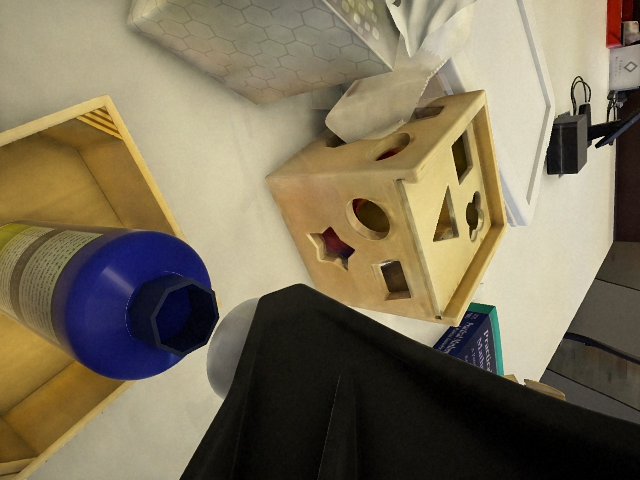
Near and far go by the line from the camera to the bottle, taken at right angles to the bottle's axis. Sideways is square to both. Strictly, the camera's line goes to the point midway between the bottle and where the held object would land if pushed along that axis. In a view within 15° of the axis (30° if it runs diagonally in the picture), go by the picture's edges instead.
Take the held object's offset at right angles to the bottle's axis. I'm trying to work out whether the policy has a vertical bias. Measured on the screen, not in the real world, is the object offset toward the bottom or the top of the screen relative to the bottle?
Bottom
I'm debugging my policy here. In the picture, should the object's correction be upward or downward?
Upward
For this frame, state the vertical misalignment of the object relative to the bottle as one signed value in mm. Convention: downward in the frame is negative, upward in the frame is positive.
-2.6 mm
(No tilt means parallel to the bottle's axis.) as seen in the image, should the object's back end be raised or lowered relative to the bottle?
it should be raised.
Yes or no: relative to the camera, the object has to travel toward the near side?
Yes
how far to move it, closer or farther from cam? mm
closer, 5.8 mm
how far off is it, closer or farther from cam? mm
farther, 5.8 mm
